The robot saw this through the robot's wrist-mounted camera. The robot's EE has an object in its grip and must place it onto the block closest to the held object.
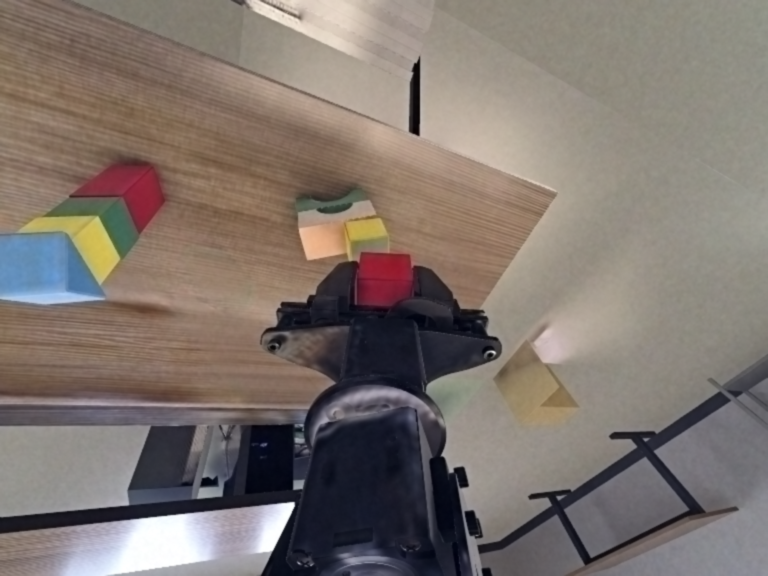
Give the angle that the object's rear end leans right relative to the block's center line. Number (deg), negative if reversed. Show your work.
Leading end at (384, 272)
20 mm back along its center line: (384, 290)
If it were straight, that would be at (391, 291)
The difference has a component of 6.8 px left
At about 1.71 px/mm, that's 6.8 / 1.71 = 4.0 mm
Its rear end leans asin(4.0 / 20) = 12° that way, so its leading end points right
So: -12
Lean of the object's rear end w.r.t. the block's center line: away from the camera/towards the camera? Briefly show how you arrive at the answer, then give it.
Leading end at (384, 272)
20 mm back along its center line: (384, 290)
If it were straight, that would be at (391, 291)
The difference has a component of 3.0 px towards the camera
At about 1.29 px/mm, that's 3.0 / 1.29 = 2.3 mm
Its rear end leans asin(2.3 / 20) = 7° that way, so its leading end points away from the camera
So: towards
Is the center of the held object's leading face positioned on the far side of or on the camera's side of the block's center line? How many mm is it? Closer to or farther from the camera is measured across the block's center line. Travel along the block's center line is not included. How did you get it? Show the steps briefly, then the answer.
Leading end at (384, 272), block at (370, 255)
Gap along the axis ≈ 35.1 mm
Pushed straight on, it lands at (373, 244)
Its miss has a component of 9.6 px towards the camera
Scale that way ≈ 1.16 px/mm
Offset = 9.6 / 1.16 = 8.3 mm
So: 8.3 mm to the camera's side
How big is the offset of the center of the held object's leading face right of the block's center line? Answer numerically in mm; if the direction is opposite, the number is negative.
+5.2
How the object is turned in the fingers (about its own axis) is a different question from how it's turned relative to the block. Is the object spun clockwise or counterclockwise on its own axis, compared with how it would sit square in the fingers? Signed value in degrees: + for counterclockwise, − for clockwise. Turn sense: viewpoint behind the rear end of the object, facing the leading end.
0
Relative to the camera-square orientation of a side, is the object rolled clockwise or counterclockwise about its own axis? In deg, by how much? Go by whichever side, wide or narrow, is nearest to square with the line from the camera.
2° clockwise
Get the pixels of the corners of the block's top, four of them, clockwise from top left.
(348, 240), (389, 235), (390, 269), (352, 275)
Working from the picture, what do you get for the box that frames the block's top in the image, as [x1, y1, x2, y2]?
[348, 235, 390, 275]
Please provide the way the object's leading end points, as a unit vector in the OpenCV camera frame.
[0.01, -0.57, 0.82]
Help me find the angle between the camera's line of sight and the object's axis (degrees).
32
